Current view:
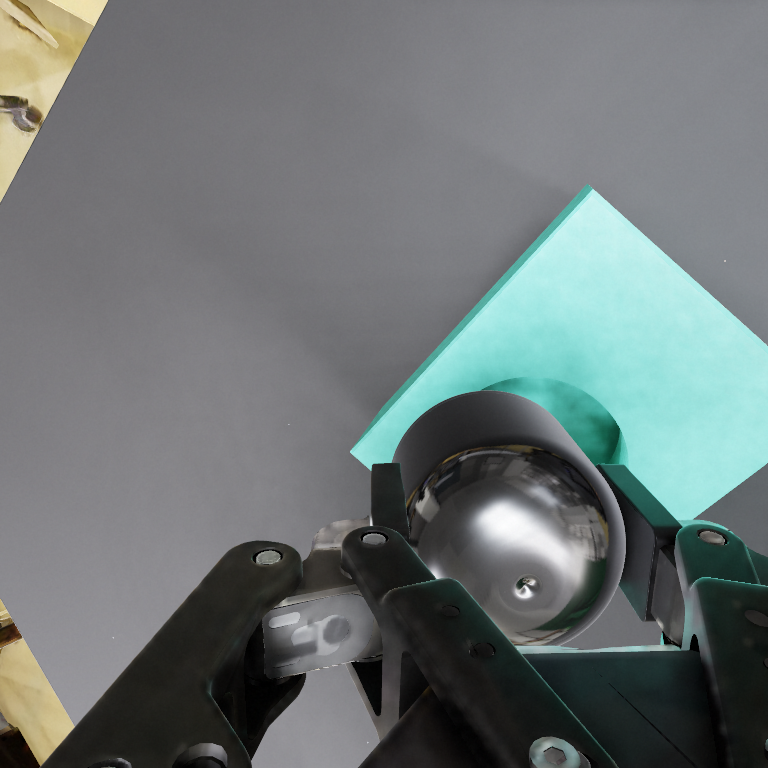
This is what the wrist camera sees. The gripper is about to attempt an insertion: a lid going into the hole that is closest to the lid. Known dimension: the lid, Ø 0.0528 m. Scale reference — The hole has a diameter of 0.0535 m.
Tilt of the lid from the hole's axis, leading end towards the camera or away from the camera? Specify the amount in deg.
5° away

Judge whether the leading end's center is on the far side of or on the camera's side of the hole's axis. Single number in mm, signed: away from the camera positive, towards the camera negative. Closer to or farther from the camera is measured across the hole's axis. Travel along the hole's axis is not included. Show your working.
Leading end at [483, 480], hole at [531, 463]
Gap along the axis ≈ 12.6 mm
Pushed straight in, it lands at [487, 461]
Its miss has a component of 6.2 px away from the camera
Scale that way ≈ 3.07 px/mm
Offset = 6.2 / 3.07 = 2.0 mm
So: 2.0

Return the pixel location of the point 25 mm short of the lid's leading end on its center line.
[500, 522]

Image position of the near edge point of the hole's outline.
[547, 378]

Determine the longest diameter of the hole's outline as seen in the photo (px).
188

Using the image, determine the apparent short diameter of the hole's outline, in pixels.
166

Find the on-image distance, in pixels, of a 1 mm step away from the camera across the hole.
3.1

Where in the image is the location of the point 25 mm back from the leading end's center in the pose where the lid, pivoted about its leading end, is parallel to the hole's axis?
[471, 526]
